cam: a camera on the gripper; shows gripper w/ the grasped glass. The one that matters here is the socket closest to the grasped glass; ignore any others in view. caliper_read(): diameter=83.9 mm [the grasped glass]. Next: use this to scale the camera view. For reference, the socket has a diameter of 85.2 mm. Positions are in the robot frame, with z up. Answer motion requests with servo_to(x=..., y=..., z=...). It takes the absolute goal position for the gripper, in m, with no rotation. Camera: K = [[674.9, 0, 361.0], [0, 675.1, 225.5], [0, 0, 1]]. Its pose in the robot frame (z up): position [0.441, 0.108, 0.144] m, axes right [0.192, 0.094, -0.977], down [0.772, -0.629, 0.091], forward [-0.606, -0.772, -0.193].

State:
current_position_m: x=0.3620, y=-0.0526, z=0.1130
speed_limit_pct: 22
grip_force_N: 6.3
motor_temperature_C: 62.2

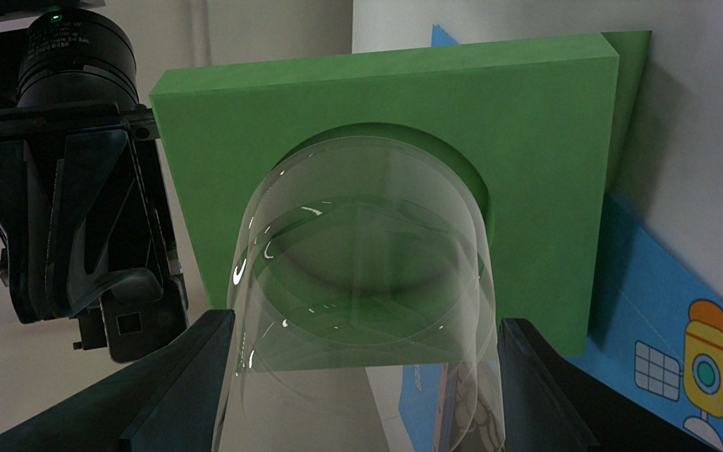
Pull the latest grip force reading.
6.3 N
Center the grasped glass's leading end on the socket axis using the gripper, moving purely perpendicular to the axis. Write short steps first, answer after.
Now at x=0.3620, y=-0.0526, z=0.1130
Move by x=0.0006, y=0.0009, z=-0.0036
x: 0.3620 + 0.0006 = 0.3626
y: -0.0526 + 0.0009 = -0.0517
z: 0.1130 - 0.0036 = 0.1094
So: servo_to(x=0.3626, y=-0.0517, z=0.1094)
